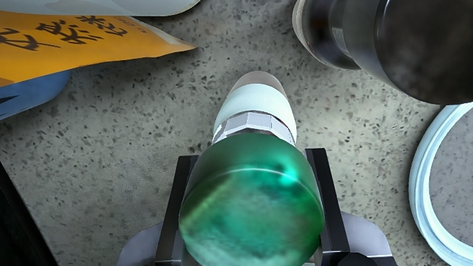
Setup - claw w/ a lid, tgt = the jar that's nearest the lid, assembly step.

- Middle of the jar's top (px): [252, 167]
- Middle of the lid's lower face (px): [253, 188]
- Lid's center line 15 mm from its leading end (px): [252, 223]
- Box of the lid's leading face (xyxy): [190, 132, 315, 236]
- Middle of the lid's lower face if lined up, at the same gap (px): [249, 193]
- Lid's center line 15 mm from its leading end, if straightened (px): [250, 218]
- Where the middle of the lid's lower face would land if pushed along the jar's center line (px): [255, 162]
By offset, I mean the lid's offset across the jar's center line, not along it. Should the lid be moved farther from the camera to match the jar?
Yes
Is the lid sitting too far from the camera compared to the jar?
No
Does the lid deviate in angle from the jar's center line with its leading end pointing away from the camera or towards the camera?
Towards
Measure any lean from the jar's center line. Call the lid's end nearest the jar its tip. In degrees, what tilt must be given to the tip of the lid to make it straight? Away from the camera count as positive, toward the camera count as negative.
+6°
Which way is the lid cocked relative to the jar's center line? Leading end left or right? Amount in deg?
Left, 2 degrees
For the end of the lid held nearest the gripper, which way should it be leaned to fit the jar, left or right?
left
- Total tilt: 7 degrees
